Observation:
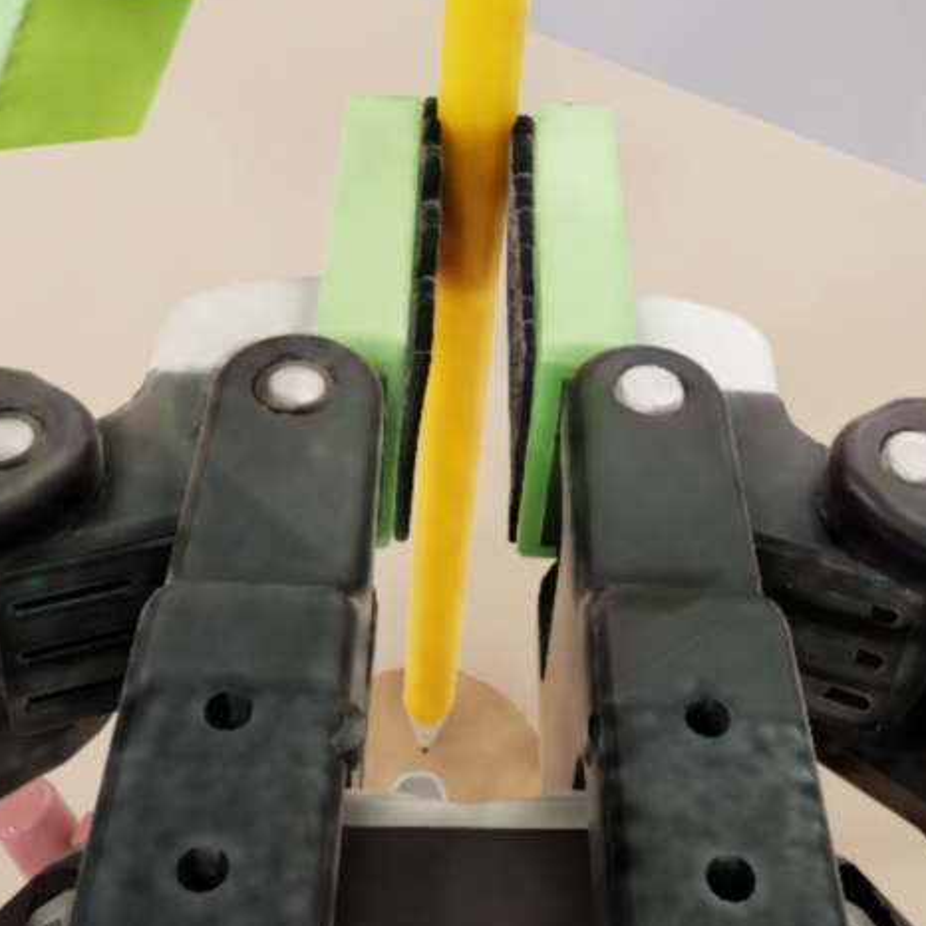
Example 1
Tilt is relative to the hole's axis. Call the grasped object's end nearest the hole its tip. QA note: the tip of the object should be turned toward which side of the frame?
Right
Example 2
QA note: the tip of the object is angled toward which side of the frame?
Left
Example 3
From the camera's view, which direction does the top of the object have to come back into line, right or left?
Left
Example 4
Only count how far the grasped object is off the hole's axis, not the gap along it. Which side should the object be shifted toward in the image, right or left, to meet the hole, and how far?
Left, 0.8 mm
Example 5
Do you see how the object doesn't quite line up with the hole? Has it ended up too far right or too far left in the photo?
It's ended up too far right.
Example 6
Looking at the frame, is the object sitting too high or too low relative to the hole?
Too high
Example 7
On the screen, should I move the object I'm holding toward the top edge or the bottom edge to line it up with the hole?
bottom
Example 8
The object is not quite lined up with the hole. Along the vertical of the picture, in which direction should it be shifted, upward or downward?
Downward
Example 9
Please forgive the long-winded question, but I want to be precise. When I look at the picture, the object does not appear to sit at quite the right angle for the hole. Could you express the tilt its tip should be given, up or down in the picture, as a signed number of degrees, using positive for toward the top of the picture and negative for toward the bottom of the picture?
+11°
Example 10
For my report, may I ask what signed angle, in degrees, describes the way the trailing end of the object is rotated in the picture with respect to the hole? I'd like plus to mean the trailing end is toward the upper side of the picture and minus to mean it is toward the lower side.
+11°
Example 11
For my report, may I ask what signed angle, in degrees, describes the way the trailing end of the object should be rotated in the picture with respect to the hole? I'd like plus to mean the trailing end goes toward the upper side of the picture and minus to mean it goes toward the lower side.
-11°
